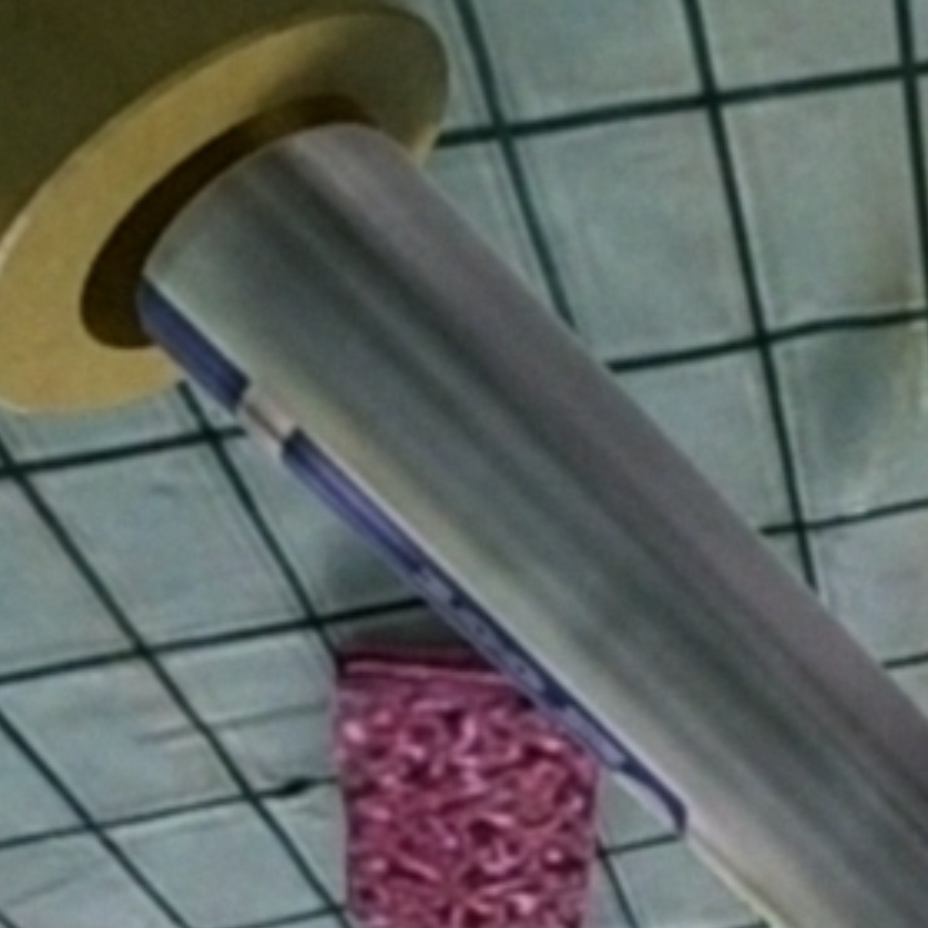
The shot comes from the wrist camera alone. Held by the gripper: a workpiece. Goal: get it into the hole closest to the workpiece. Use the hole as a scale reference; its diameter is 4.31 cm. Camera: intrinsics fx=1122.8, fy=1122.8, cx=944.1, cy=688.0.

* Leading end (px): [261, 223]
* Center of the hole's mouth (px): [241, 227]
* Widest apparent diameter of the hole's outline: 362 px
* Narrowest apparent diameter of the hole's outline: 157 px
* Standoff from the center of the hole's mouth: 1 mm
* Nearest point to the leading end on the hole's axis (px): [247, 233]
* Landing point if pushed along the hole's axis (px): [255, 217]
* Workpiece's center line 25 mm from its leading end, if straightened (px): [419, 379]
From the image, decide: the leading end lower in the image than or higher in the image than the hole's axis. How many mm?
Higher, 2 mm
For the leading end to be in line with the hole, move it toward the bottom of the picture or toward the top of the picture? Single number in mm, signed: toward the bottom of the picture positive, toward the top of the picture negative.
2
